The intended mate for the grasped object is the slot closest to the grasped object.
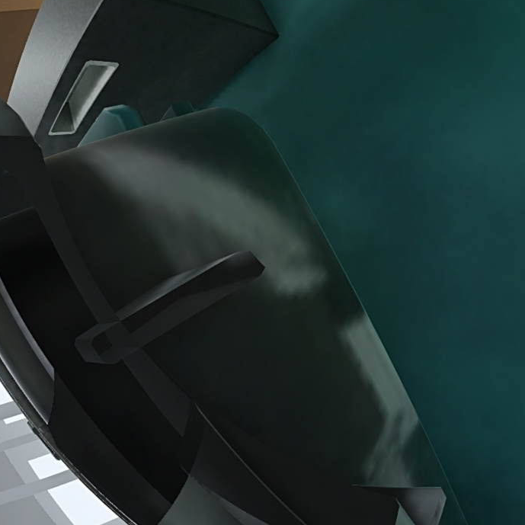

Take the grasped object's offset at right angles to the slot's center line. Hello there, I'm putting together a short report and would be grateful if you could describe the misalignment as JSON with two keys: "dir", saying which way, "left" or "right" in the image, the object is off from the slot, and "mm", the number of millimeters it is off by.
{"dir": "right", "mm": 2.3}
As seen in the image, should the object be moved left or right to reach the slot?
Left
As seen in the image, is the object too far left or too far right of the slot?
Too far right
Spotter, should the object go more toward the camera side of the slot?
No
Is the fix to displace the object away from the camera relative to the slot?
Yes
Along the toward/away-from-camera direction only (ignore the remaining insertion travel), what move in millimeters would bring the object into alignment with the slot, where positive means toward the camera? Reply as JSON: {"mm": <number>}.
{"mm": -6.6}
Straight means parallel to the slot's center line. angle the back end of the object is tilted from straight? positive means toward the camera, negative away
-6°
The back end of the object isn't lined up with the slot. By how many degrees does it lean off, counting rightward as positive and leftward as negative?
+10°
